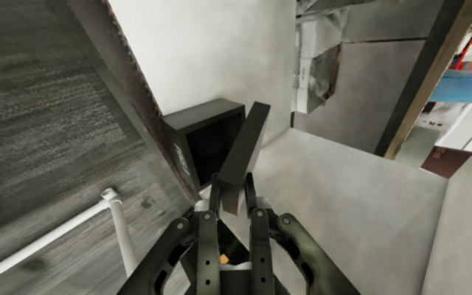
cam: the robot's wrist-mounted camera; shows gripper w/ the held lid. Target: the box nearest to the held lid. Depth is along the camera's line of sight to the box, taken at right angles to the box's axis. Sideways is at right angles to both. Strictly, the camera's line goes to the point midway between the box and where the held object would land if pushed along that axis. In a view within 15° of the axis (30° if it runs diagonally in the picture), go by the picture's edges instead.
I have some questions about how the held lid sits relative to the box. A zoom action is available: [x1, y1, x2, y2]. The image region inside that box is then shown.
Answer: [110, 80, 310, 280]
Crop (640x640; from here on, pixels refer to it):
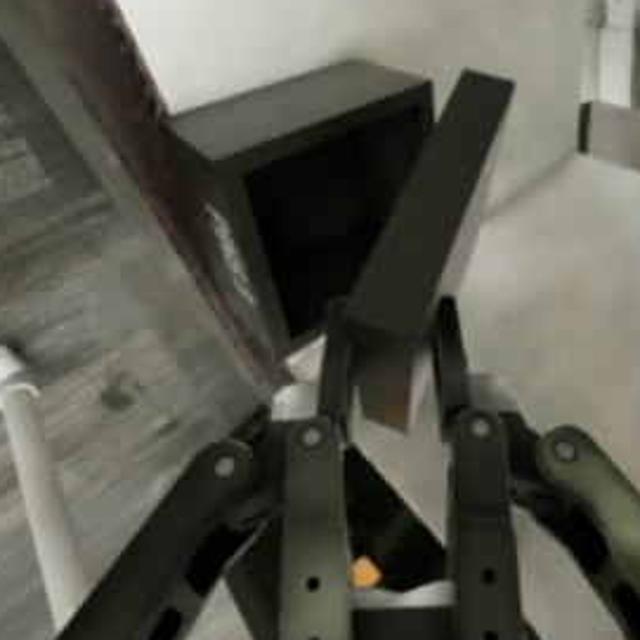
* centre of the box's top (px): (354, 223)
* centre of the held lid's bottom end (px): (409, 255)
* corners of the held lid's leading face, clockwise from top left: (463, 67), (442, 227), (362, 417), (340, 314)
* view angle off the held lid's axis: 80°
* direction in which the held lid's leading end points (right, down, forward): [-0.93, -0.30, 0.20]
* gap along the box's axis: 39 mm
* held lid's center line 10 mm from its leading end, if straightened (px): (427, 267)
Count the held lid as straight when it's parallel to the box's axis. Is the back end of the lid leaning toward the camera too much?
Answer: No
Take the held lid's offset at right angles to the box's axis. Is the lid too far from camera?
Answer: No
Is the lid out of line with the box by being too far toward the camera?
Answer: Yes
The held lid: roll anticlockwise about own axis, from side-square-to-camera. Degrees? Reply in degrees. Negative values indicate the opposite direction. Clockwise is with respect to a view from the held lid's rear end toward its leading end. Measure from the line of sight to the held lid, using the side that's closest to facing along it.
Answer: -29
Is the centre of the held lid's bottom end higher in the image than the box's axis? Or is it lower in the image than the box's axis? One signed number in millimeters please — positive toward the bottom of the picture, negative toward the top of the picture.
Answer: -1
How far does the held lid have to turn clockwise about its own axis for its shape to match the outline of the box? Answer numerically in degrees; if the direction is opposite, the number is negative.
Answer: +15
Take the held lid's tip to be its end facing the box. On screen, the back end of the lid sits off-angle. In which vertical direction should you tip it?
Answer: Down
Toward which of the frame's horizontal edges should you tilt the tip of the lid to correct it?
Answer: Toward the top edge
